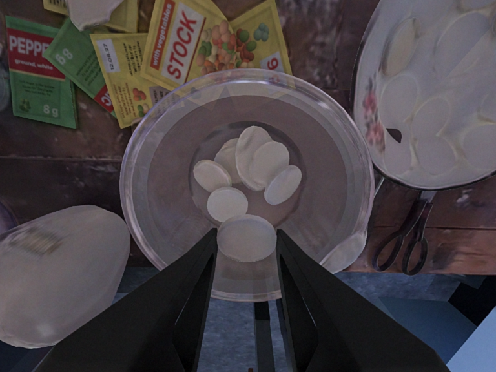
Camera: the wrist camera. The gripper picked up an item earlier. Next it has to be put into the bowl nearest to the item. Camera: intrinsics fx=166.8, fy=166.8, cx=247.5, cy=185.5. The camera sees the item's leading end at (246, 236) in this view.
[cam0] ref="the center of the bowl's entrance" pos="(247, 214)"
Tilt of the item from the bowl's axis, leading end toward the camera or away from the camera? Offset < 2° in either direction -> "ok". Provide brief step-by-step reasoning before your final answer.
If it were straight, the item would be seen about 37° from end-on
It's seen about 48° from end-on
Its rear end leans 48 - 37 = 11° away from the camera, so its leading end points toward the camera
Final answer: Toward
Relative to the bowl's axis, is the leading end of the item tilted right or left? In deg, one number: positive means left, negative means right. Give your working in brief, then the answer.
Leading end at (246, 236)
10 mm back along its center line: (247, 249)
If it were straight, that would be at (246, 247)
The difference has a component of 0.3 px right
At about 1.62 px/mm, that's 0.3 / 1.62 = 0.2 mm
Its rear end leans asin(0.2 / 10) = 1° that way, so its leading end points left
Final answer: 1
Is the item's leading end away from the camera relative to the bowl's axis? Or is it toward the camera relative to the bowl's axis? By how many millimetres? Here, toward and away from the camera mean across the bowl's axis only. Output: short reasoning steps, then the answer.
Leading end at (246, 236), bowl at (247, 214)
Gap along the axis ≈ 12.4 mm
Pushed straight in, it lands at (246, 226)
Its miss has a component of 12.4 px away from the camera
Scale that way ≈ 1.2 px/mm
Offset = 12.4 / 1.2 = 10.3 mm
Final answer: Away, 10.3 mm
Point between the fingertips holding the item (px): (246, 235)
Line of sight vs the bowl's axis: 29°
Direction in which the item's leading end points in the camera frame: [-0.02, -0.51, 0.86]
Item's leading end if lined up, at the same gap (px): (247, 223)
